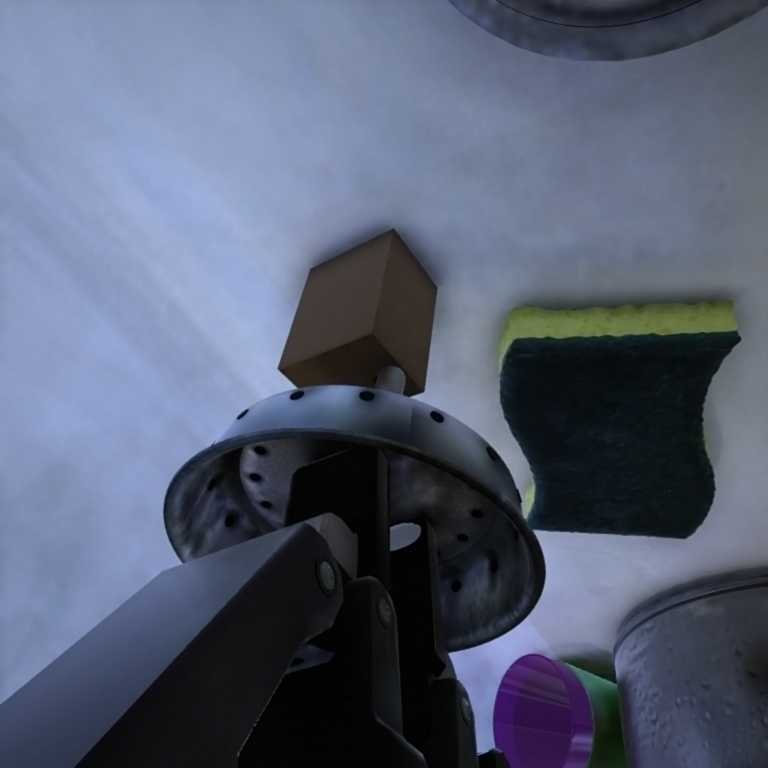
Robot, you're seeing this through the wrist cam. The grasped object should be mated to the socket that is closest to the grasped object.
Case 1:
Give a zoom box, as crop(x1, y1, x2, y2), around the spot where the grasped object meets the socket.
crop(310, 320, 480, 490)
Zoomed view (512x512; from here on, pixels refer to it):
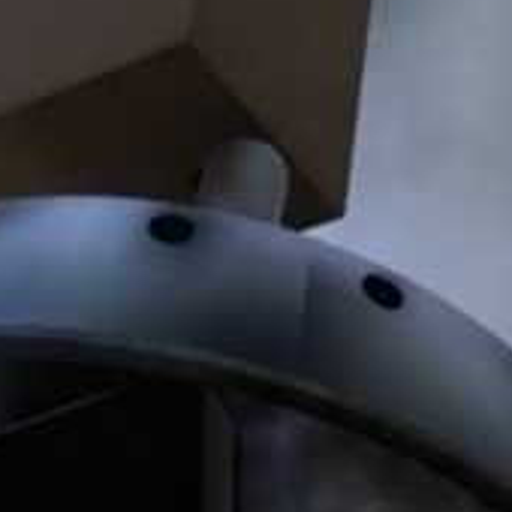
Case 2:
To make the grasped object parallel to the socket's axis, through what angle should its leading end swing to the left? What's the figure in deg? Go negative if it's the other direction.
2
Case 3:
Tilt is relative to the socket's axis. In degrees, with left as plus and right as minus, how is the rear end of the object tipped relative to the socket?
+2°
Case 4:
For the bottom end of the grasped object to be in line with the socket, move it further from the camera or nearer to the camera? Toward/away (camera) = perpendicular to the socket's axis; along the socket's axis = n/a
further
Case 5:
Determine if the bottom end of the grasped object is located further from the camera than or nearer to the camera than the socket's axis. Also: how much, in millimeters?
nearer, 8.4 mm
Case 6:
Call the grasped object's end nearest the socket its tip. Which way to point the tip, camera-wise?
Toward the camera.
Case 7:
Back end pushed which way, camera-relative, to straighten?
Away from the camera.
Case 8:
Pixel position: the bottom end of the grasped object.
(248, 164)
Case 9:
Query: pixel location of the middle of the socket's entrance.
(231, 194)
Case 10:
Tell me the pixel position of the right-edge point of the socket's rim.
(276, 202)
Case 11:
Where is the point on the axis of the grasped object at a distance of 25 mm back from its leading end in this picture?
(203, 358)
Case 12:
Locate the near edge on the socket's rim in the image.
(236, 164)
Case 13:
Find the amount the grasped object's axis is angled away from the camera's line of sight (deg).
42 degrees
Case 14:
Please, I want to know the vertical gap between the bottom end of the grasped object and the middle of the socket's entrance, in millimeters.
3.2 mm
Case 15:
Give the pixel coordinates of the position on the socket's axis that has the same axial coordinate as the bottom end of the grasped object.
(226, 219)
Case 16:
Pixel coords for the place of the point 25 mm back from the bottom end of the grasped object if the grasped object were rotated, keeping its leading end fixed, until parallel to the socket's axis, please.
(211, 379)
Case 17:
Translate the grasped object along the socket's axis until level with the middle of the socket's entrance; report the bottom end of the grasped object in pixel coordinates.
(252, 139)
